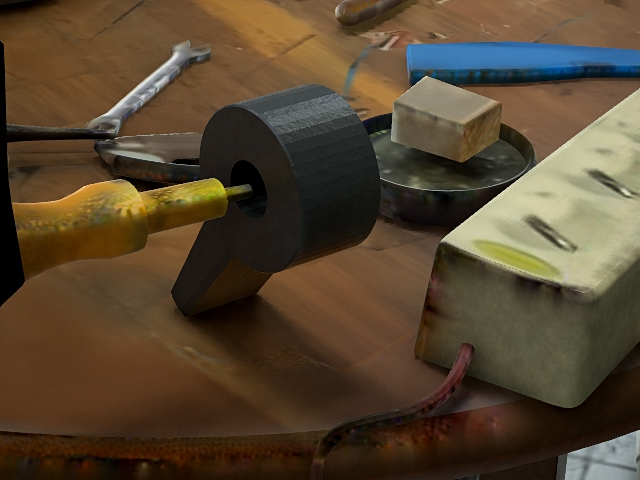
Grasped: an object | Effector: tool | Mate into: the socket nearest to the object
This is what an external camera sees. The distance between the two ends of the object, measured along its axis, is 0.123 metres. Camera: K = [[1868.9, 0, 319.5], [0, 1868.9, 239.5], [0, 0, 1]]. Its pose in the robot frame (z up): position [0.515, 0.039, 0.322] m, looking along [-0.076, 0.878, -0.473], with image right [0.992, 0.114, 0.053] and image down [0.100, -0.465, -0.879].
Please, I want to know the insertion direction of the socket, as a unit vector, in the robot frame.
[0.71, 0.71, 0.00]
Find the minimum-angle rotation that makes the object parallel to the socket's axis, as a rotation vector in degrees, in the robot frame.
[3, -3, 1]
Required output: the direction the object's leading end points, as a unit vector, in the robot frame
[0.72, 0.69, -0.07]
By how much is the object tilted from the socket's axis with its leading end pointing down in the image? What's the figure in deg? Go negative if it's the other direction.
4
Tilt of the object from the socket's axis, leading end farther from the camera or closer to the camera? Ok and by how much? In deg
Farther, 1°
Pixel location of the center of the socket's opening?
(248, 190)
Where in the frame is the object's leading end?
(248, 191)
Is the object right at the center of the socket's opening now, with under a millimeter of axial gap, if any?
Yes
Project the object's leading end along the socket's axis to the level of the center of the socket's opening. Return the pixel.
(249, 190)
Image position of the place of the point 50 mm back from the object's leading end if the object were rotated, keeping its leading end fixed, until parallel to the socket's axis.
(97, 236)
